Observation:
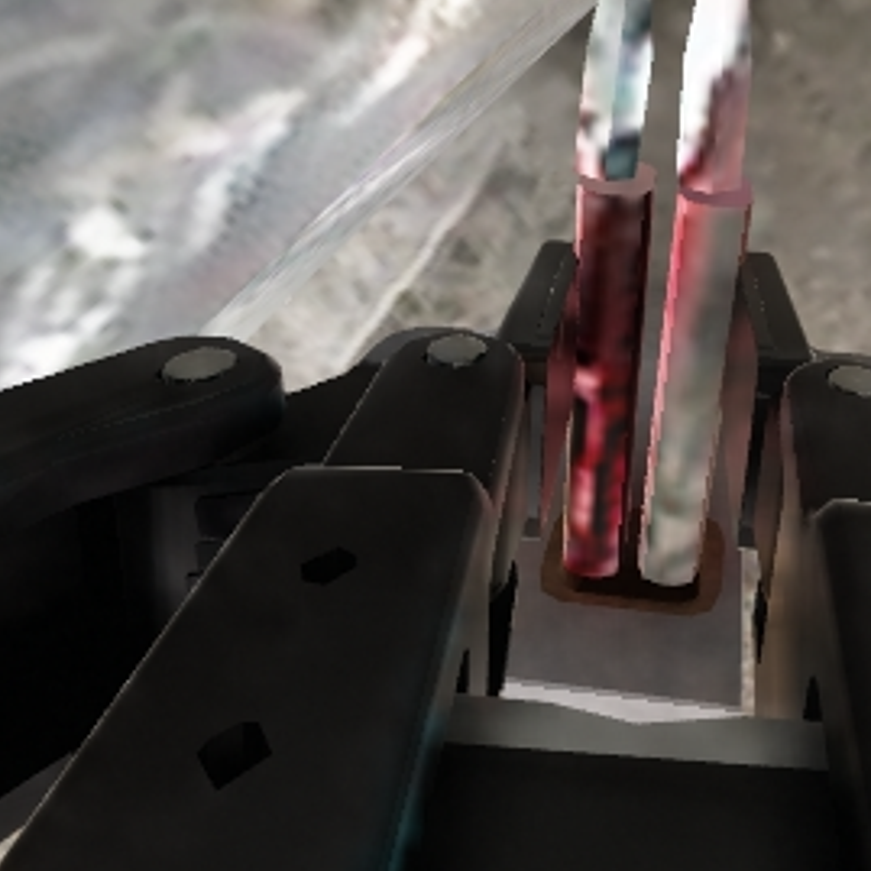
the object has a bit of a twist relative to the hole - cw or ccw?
ccw
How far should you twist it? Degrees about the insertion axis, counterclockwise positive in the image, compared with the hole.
-5
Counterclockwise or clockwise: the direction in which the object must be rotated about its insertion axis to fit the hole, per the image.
clockwise
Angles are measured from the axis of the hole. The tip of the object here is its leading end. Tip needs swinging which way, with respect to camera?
Away from the camera.
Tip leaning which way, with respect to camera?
Toward the camera.
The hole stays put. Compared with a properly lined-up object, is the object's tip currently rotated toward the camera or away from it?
The tip is rotated 6° toward the camera.
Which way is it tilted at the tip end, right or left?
left
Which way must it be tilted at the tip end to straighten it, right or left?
right
